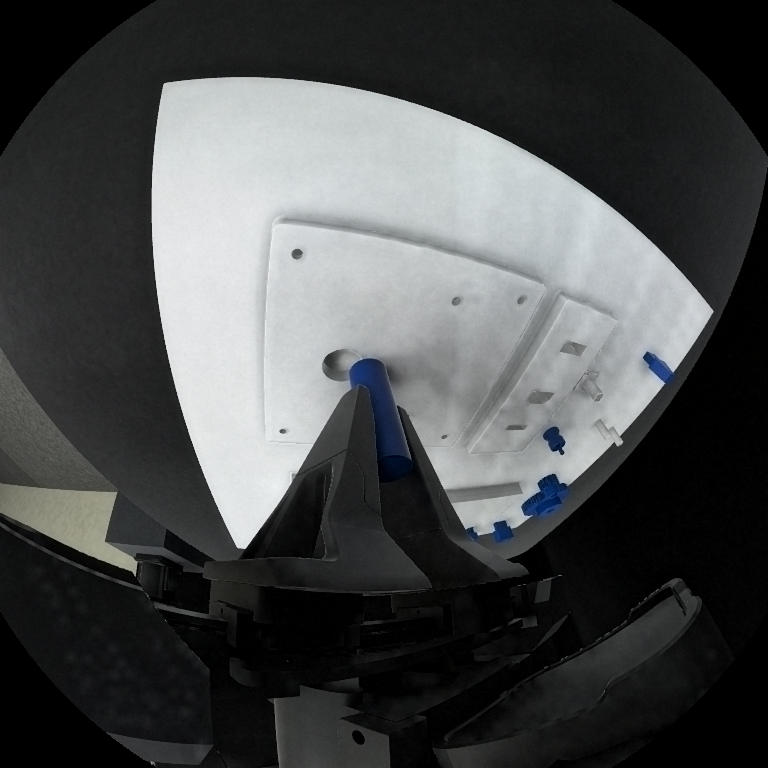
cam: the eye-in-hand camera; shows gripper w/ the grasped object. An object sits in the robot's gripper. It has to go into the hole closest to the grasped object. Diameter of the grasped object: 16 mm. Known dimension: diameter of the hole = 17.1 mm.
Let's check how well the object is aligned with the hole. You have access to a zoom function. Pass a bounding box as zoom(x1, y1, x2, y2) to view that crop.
zoom(250, 310, 460, 520)
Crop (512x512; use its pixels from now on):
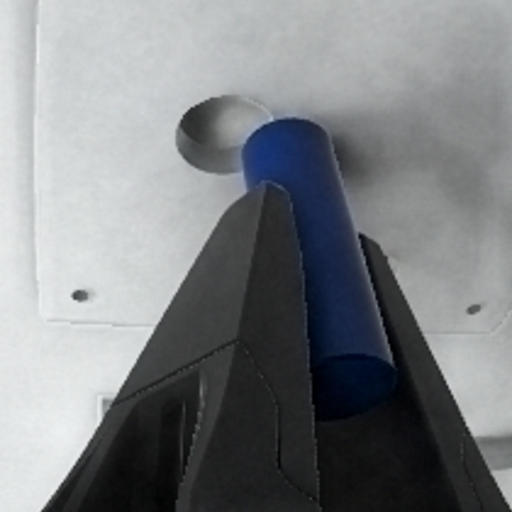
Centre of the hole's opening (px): (226, 137)
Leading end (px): (286, 152)
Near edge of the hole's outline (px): (219, 97)
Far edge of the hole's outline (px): (233, 174)
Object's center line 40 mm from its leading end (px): (325, 337)
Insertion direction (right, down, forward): [-0.16, -0.68, 0.72]
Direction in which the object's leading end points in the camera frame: [-0.17, -0.66, 0.73]
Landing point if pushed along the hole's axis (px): (286, 151)
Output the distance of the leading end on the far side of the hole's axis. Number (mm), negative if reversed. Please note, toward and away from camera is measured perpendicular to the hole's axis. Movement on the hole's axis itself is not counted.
5.1
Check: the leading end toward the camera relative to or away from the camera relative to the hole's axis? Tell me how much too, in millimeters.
Away, 5.1 mm
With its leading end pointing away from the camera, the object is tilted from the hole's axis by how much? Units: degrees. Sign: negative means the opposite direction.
1
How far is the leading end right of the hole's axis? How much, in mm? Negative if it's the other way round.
9.9
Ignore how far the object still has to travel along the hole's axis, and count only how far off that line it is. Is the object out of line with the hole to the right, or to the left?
right
